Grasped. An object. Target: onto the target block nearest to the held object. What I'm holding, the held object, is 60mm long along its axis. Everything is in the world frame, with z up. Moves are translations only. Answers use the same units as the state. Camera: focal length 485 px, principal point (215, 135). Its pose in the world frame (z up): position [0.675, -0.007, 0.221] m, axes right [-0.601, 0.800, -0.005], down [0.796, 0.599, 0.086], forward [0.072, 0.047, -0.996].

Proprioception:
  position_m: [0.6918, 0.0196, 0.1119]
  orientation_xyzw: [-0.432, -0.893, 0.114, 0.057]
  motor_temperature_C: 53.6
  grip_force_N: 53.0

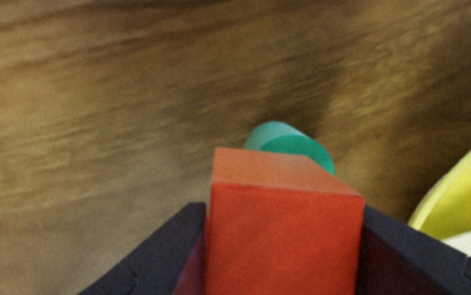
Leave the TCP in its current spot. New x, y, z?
[0.6918, 0.0196, 0.1119]
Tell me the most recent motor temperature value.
53.6 C
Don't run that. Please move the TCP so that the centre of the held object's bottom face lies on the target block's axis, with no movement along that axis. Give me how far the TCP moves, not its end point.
[-0.0111, 0.0073, 0.0000]
